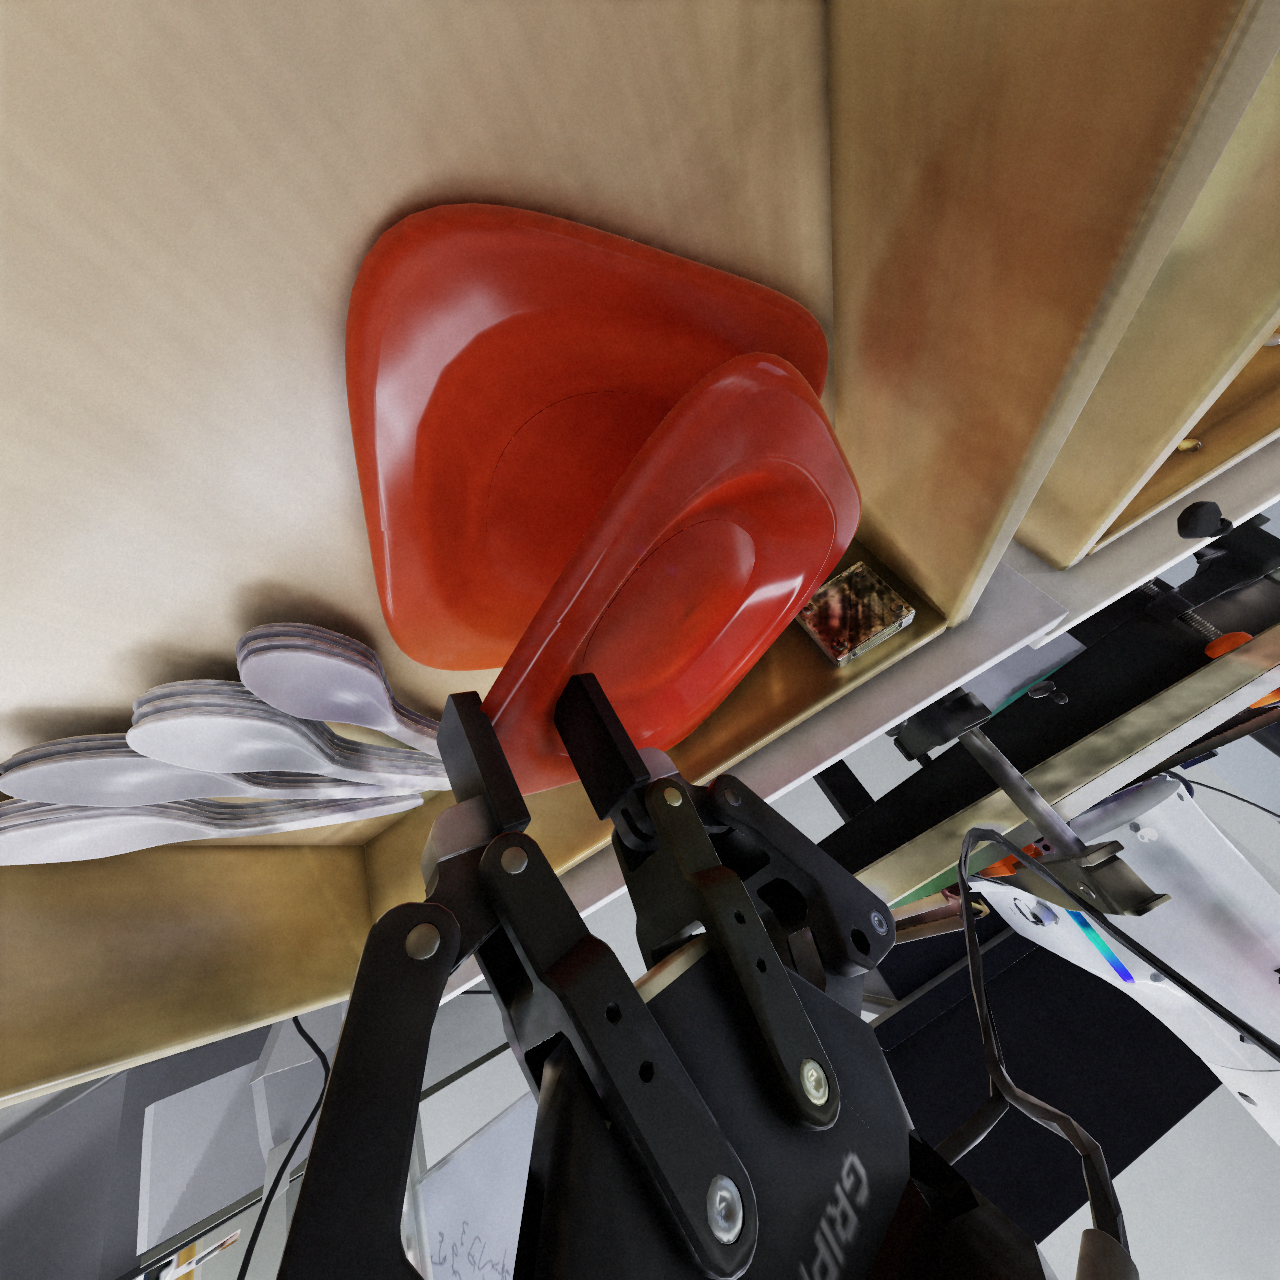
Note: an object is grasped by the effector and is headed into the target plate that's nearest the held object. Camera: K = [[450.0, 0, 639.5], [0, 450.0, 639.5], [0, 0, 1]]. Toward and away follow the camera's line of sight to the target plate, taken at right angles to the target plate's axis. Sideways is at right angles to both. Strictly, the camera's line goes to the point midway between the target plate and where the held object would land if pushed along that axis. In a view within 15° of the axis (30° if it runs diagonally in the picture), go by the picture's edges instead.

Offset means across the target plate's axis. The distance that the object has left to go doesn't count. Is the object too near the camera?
No
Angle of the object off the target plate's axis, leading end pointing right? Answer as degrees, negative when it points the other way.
-11.3
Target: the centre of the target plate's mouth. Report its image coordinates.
[611, 526]
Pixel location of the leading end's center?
[674, 614]
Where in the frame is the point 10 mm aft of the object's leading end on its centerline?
[691, 631]
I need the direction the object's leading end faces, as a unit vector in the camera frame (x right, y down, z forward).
[-0.61, -0.64, 0.46]
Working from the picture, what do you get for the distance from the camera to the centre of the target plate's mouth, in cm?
17.4 cm
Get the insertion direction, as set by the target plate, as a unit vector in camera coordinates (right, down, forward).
[-0.43, -0.73, 0.53]
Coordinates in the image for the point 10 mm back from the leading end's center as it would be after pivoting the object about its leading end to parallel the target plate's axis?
[686, 634]
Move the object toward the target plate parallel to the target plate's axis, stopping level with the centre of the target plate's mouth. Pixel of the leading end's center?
[634, 556]
